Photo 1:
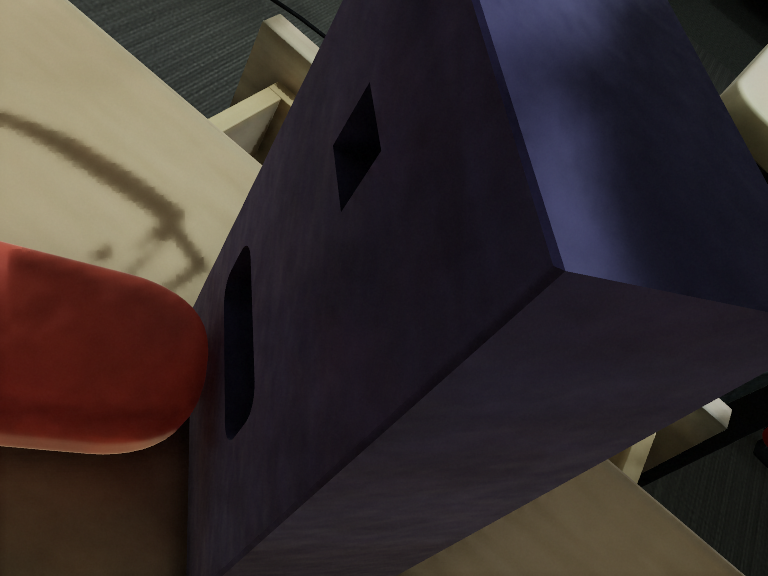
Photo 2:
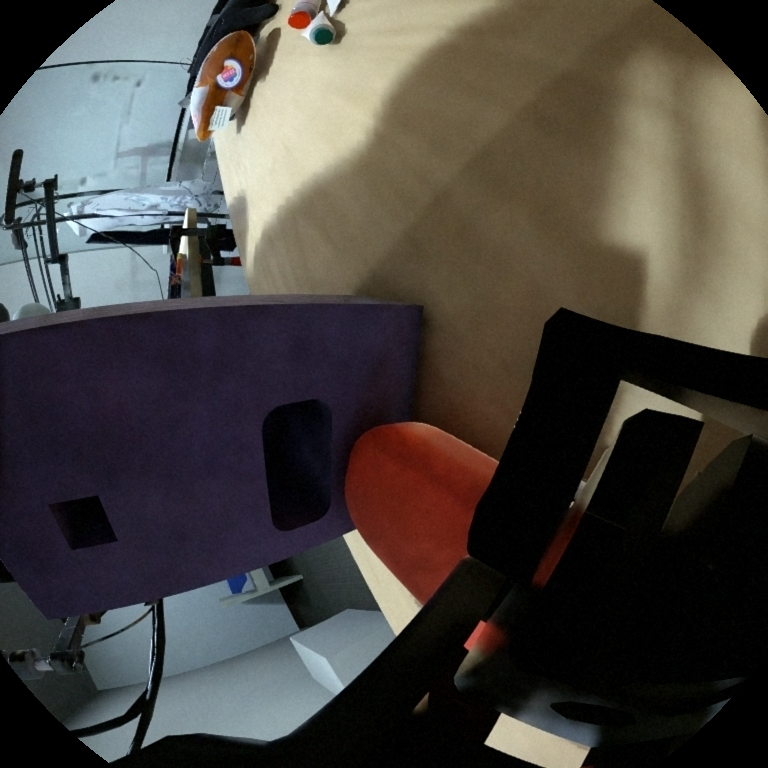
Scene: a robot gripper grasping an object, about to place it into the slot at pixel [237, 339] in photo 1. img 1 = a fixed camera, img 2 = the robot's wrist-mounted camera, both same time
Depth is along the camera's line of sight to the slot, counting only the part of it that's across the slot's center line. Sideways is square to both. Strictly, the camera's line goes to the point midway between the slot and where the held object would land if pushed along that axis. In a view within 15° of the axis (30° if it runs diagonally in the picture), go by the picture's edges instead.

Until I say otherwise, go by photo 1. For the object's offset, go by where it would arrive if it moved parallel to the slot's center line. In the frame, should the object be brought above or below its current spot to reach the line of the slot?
Above
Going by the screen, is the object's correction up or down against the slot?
The correction is up on the screen.
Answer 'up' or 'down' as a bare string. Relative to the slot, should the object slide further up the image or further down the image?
up
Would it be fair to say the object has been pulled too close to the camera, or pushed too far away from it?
pushed
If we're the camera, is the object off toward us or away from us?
away from us
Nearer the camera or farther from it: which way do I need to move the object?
Nearer the camera.
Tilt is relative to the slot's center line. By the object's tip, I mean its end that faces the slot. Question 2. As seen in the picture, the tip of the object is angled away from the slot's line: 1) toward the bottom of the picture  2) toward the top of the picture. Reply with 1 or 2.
1
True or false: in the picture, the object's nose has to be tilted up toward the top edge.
True
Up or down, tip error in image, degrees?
Down 5°
